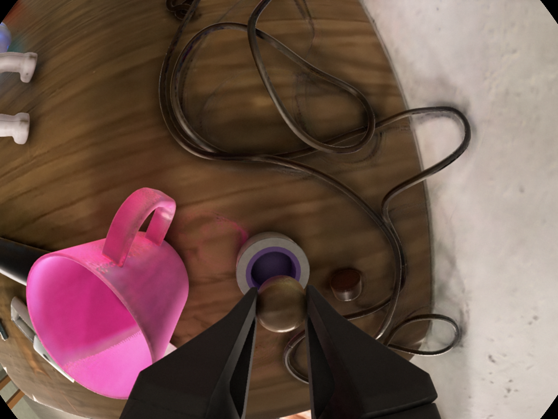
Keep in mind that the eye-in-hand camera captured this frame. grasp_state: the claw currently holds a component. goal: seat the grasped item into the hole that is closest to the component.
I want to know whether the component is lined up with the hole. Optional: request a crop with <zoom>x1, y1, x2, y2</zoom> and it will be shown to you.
<zoom>220, 210, 350, 340</zoom>
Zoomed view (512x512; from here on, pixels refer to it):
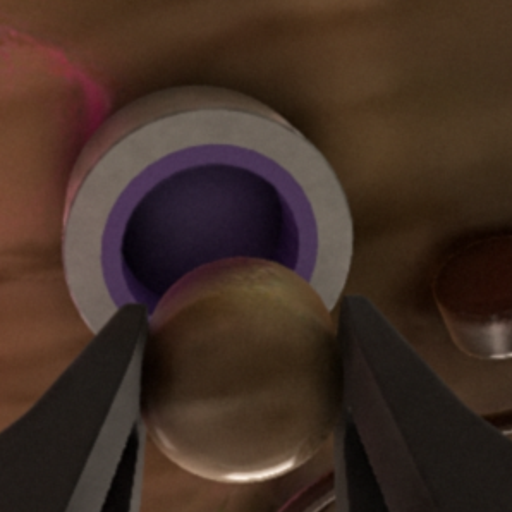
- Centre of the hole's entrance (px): (210, 251)
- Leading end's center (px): (239, 345)
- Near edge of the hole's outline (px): (178, 169)
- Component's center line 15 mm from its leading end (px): (240, 380)
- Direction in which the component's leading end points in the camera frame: [0.01, 0.08, 1.00]
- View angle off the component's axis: 17.2°
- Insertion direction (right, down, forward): [-0.15, -0.06, 0.99]
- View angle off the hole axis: 20.6°
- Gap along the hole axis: 33.4 mm
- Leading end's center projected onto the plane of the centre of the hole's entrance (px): (208, 265)
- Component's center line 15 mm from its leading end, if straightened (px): (259, 395)
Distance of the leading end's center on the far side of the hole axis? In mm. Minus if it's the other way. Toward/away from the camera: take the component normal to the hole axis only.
2.3
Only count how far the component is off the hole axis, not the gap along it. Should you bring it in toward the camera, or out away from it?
In toward the camera
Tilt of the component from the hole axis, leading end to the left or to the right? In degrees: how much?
Right, 5.9°
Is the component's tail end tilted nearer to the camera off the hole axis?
Yes
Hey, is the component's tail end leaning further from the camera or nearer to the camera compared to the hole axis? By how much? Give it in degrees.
Nearer, 10.7°
